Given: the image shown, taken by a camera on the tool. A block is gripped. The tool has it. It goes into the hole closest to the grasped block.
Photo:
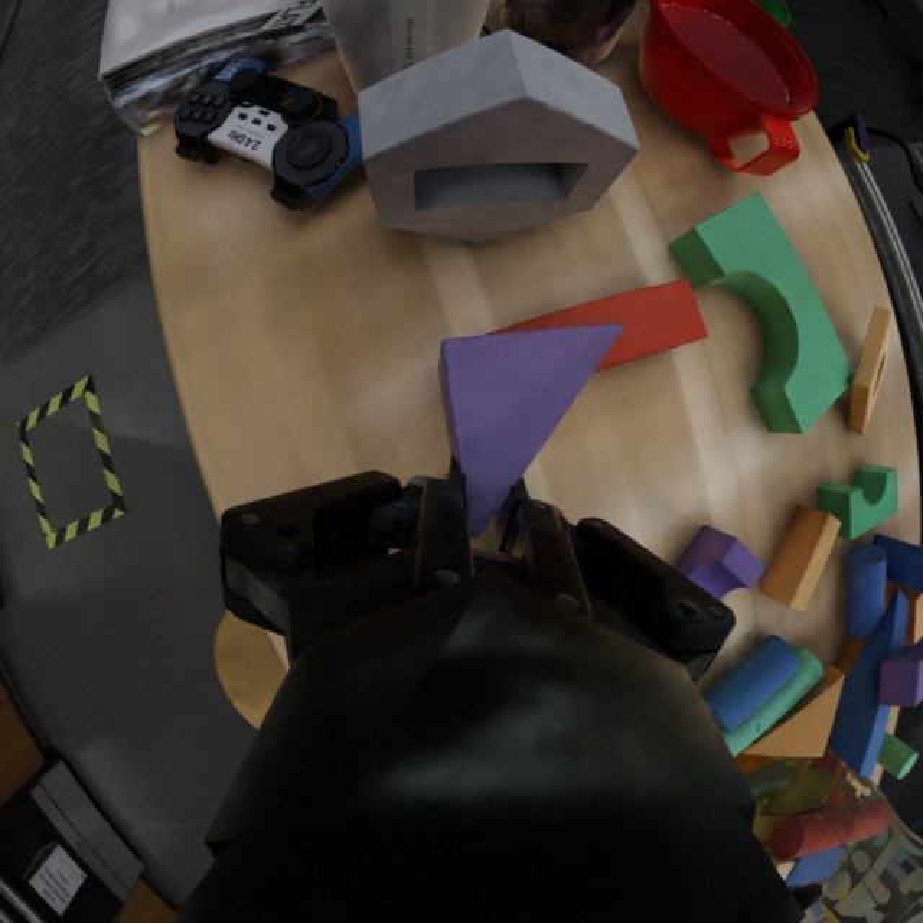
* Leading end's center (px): (526, 343)
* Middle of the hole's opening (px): (498, 184)
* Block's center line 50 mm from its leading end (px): (548, 460)
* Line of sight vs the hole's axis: 62 deg
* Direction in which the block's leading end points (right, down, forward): [-0.16, -0.99, 0.06]
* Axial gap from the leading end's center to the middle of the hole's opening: 76.1 mm
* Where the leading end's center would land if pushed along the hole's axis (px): (498, 184)
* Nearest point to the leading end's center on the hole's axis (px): (526, 343)
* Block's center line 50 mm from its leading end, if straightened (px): (542, 460)

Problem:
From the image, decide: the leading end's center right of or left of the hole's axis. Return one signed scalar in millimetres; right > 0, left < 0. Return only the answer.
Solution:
-0.1

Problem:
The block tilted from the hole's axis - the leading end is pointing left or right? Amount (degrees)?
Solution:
Left, 3 deg

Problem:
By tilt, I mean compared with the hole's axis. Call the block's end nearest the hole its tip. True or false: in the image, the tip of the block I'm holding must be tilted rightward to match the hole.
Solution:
True

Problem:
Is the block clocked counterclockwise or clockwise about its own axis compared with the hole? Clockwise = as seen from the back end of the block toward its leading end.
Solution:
Clockwise

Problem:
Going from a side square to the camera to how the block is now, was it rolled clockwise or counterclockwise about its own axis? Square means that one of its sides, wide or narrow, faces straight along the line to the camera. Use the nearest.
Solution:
Clockwise

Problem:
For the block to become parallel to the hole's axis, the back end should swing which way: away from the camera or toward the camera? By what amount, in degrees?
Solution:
Away, 9 deg
